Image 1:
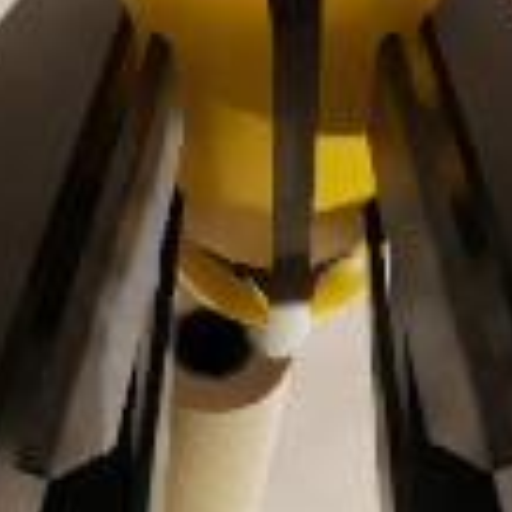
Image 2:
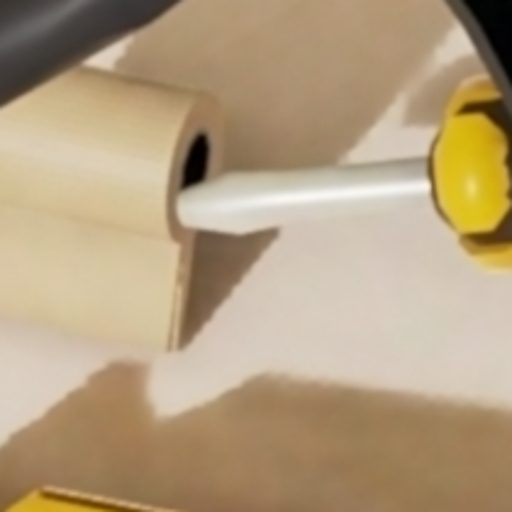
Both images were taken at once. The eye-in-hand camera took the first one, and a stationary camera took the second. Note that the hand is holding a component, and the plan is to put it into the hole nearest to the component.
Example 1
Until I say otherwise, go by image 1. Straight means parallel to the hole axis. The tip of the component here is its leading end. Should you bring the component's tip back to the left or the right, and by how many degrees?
The left, 4°

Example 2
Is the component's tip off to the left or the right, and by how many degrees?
The right, 4°

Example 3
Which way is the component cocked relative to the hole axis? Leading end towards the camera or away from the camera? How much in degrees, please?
away, 18°

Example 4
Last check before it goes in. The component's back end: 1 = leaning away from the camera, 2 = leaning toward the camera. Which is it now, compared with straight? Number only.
2
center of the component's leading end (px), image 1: (277,340)
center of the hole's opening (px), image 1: (211,342)
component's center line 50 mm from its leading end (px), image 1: (279,79)
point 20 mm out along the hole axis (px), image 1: (238,191)
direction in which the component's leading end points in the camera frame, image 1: [-0.03, 0.50, 0.87]
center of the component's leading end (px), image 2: (184,208)
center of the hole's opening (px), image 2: (195,168)
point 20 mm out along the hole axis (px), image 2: (406,214)
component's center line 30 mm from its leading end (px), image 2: (502,171)
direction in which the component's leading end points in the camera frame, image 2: [-0.90, 0.07, 0.43]
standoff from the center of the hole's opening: 1.2 mm
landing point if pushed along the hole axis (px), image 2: (171,205)
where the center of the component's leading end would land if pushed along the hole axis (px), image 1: (275,348)

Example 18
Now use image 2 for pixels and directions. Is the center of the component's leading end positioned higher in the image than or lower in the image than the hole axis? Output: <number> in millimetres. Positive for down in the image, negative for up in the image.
3.6

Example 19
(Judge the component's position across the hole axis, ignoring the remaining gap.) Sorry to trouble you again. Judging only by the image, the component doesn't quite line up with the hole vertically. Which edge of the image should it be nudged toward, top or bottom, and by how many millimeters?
Top, 3.6 mm

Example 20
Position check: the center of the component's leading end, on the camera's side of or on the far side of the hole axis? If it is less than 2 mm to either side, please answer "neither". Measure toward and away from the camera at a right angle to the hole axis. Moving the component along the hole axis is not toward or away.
camera's side

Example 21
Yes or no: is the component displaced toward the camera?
Yes
